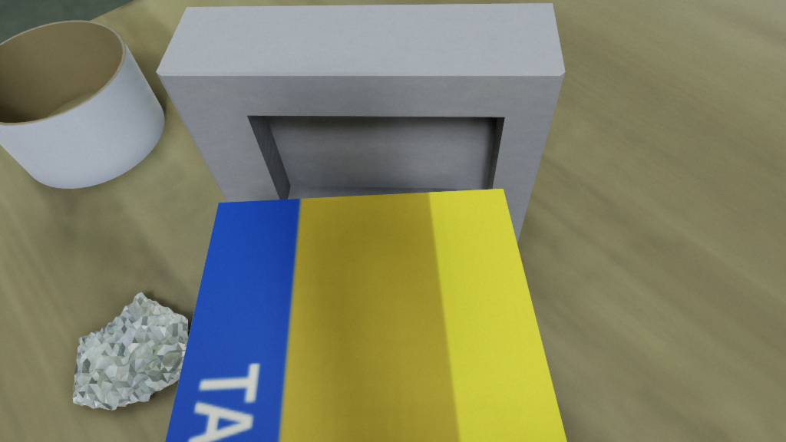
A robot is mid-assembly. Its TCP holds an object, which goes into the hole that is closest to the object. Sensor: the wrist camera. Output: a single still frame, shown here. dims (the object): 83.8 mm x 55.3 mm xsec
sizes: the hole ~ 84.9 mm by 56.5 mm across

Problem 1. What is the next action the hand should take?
Swing the object's tail end 5.7 deg to the left and 6.4 deg further from the camera, pivoting on its leading end. Shift the object 1.6 mm to the right. Then guide it straight in.
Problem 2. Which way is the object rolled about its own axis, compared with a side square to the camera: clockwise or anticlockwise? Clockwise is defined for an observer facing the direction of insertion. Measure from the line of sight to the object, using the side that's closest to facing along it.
Anticlockwise
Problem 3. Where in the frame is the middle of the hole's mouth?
(379, 171)
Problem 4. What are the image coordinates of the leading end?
(367, 251)
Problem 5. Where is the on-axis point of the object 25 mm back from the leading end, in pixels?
(368, 317)
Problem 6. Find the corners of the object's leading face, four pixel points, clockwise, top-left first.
(218, 202), (503, 188), (482, 289), (259, 300)
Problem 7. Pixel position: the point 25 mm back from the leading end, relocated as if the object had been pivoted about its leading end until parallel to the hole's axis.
(359, 321)
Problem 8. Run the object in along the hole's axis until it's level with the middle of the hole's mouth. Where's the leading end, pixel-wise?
(375, 171)
